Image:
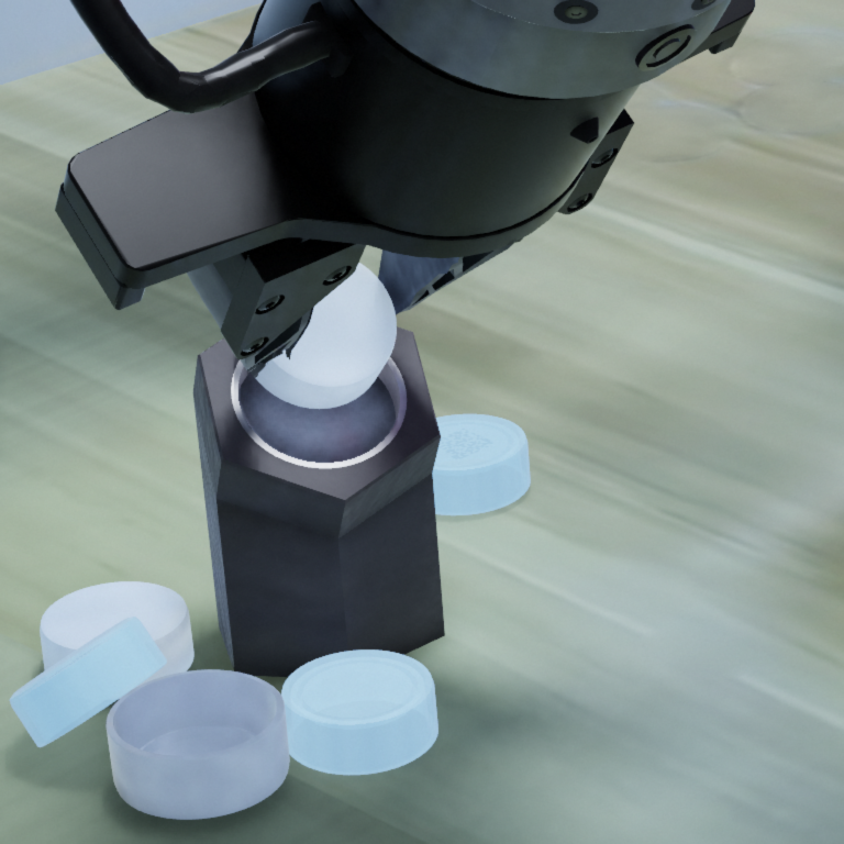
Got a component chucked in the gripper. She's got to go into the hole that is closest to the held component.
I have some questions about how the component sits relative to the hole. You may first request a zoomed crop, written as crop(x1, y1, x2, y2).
crop(40, 110, 450, 520)
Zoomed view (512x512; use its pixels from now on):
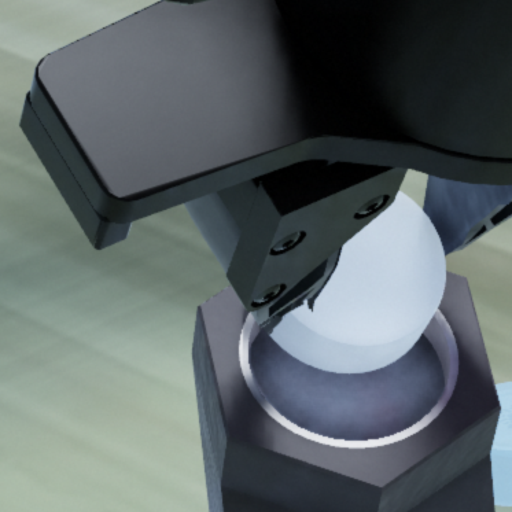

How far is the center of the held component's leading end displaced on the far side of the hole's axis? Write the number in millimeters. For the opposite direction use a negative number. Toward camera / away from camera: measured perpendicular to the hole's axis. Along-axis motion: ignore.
10

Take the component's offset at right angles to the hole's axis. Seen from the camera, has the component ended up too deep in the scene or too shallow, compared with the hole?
Too deep

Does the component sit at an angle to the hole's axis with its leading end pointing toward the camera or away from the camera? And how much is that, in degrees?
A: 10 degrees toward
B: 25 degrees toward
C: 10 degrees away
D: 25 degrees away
C

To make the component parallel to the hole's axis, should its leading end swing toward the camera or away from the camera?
toward

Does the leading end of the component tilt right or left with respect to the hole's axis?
left

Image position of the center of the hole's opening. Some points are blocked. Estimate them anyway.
(349, 355)

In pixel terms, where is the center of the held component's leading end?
(340, 286)

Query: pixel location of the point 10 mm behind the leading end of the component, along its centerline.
(353, 264)

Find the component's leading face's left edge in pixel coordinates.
(249, 263)

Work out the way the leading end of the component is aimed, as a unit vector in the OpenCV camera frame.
[-0.26, 0.36, 0.89]

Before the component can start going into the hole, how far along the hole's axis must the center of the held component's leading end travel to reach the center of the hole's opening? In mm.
5 mm

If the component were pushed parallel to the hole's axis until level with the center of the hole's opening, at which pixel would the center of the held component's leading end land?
(337, 303)

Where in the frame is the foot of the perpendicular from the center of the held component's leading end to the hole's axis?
(352, 338)

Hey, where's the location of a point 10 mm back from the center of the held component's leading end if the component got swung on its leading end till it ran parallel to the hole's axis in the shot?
(345, 253)
